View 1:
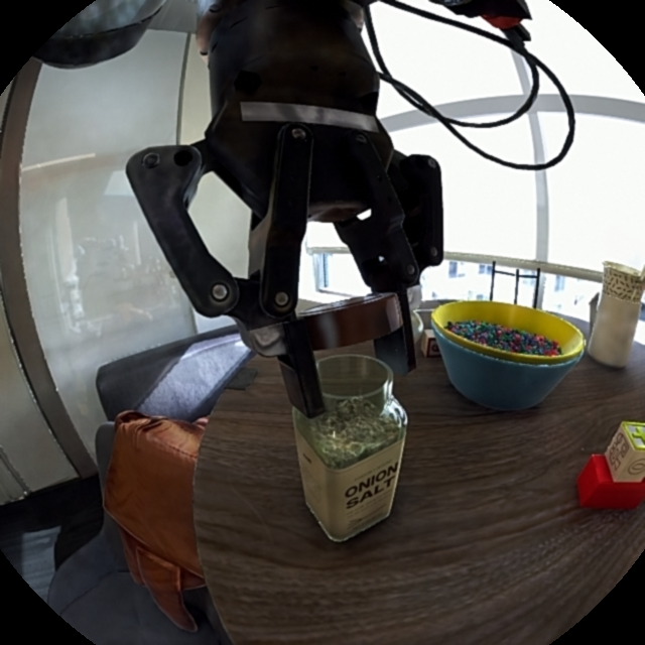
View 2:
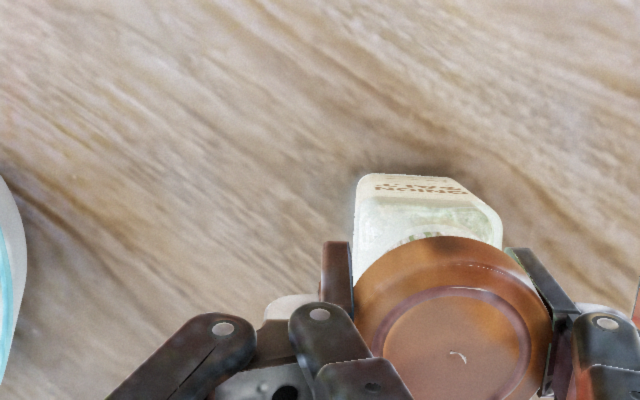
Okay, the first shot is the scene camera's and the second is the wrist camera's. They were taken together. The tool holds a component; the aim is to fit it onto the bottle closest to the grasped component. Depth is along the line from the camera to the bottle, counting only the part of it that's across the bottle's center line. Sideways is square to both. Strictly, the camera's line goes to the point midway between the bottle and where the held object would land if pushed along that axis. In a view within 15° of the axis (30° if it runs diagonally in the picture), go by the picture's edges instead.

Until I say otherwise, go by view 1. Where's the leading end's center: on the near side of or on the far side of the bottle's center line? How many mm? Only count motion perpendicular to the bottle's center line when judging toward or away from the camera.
far side, 0.6 mm
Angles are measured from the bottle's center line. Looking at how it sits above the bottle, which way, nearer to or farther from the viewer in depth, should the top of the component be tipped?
Toward the viewer
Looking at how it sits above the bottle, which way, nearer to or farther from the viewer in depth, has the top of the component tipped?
Away from the viewer
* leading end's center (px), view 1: (346, 333)
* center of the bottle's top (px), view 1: (347, 373)
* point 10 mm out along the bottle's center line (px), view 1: (347, 352)
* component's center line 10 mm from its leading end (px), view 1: (341, 309)
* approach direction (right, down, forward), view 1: [0.05, 0.95, 0.32]
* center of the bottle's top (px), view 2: (433, 297)
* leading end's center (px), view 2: (441, 322)
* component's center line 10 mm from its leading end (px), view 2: (448, 348)
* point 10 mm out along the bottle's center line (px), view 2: (437, 309)
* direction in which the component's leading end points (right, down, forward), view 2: [0.01, -0.39, 0.92]
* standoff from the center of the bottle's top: 18.0 mm
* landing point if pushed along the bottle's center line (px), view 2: (432, 299)
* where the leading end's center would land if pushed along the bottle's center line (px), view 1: (347, 372)
